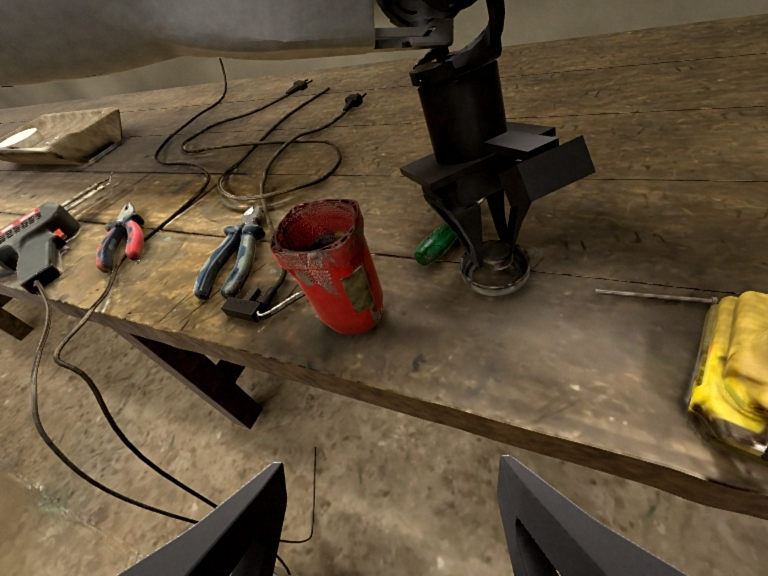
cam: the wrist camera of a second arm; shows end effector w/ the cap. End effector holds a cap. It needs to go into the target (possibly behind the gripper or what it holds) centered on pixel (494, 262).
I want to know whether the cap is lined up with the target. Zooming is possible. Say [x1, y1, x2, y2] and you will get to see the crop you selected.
[440, 210, 550, 320]
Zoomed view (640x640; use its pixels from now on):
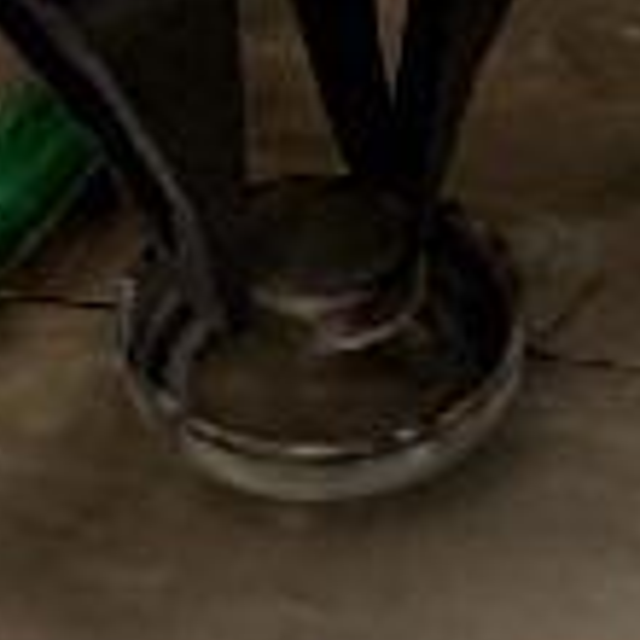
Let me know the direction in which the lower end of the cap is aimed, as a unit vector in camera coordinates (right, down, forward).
[0.27, 0.71, 0.65]
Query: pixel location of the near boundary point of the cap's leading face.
(321, 355)
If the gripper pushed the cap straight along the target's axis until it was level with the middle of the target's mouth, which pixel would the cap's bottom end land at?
(320, 300)
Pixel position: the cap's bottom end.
(320, 288)
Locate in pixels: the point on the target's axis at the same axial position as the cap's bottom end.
(317, 293)
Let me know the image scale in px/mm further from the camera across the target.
4.5
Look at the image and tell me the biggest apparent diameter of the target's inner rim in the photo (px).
387 px
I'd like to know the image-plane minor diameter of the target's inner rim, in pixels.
262 px
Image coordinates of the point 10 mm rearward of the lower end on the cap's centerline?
(315, 239)
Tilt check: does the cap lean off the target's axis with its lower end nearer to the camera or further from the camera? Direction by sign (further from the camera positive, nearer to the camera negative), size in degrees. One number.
-4.2
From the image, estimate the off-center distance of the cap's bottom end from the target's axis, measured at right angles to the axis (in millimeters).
1.2 mm
